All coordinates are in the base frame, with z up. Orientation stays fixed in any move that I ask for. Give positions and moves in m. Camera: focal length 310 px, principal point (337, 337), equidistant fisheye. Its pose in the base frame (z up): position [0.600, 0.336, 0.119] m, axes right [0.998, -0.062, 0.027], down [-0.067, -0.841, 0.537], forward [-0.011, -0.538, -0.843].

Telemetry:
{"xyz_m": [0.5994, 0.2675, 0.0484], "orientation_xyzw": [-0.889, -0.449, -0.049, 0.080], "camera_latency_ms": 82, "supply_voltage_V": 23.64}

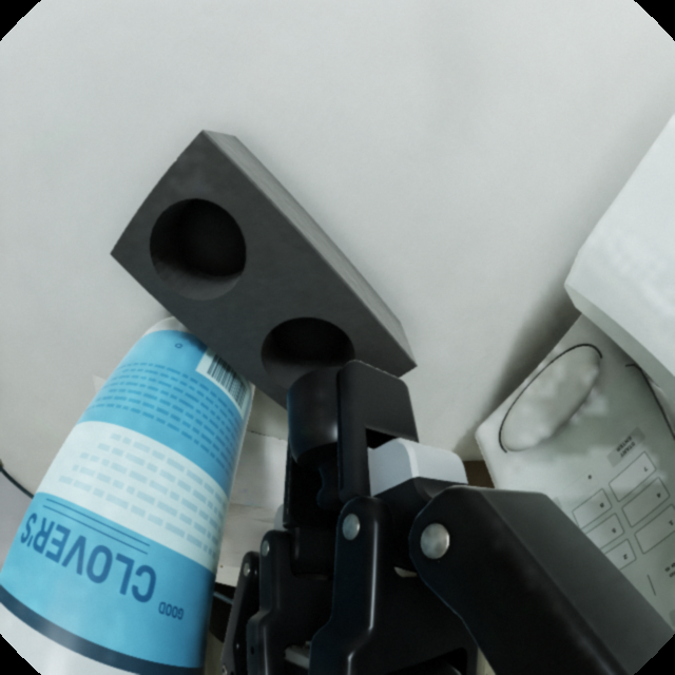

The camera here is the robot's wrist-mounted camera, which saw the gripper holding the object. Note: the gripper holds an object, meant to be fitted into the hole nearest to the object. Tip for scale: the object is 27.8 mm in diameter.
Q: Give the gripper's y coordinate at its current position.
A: 0.2675
